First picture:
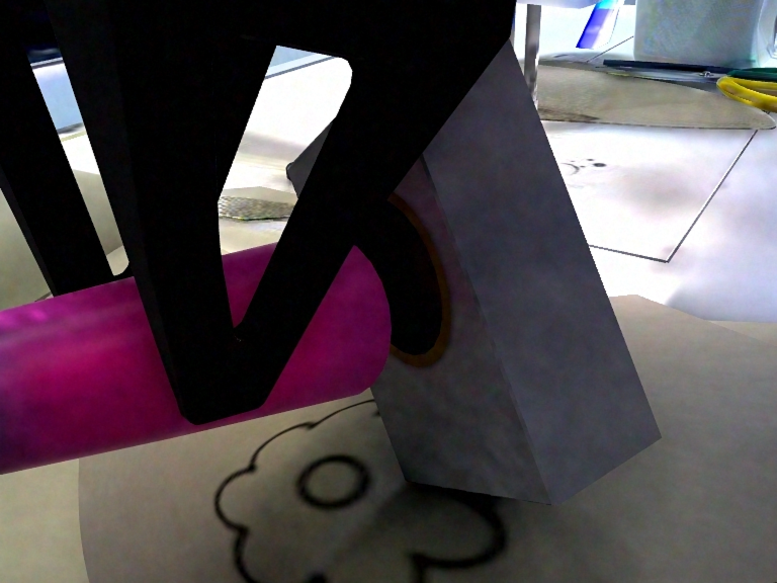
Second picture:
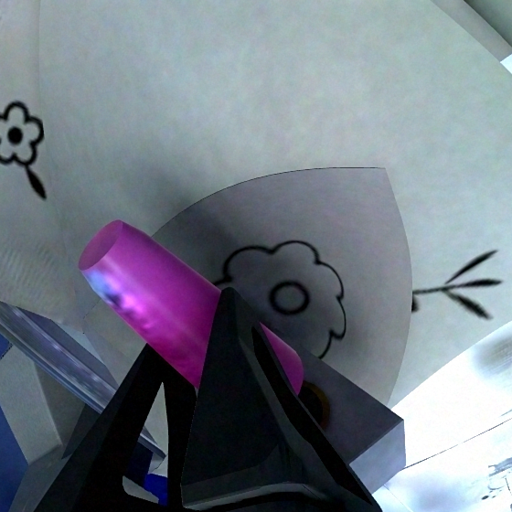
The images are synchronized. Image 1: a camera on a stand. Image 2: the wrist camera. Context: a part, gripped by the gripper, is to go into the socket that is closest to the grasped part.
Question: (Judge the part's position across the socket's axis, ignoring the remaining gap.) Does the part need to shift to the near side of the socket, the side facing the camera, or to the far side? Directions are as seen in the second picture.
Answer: near
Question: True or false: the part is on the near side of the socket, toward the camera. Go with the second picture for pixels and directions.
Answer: False
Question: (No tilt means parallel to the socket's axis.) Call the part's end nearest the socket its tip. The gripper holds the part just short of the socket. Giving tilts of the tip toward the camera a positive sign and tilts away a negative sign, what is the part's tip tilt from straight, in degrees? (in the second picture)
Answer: -11.6°
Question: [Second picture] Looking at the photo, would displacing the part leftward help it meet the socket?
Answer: No
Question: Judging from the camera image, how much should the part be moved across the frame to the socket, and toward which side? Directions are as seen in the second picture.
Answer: 1 mm toward the right
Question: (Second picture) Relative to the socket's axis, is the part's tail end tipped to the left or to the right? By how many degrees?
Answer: 17.3° left
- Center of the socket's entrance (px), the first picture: (390, 277)
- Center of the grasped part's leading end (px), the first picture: (328, 315)
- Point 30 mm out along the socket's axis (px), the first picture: (273, 320)
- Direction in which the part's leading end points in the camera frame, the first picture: [0.66, -0.14, 0.74]
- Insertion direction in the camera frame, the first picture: [0.82, -0.31, 0.47]
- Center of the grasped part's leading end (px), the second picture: (261, 383)
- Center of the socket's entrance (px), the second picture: (277, 416)
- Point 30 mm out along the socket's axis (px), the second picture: (255, 364)
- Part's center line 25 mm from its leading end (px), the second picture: (225, 352)
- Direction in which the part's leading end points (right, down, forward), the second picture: [0.52, 0.48, 0.70]
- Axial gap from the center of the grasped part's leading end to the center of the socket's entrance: 18 mm
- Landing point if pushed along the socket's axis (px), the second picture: (273, 412)
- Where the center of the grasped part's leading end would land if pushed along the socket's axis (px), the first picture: (395, 290)
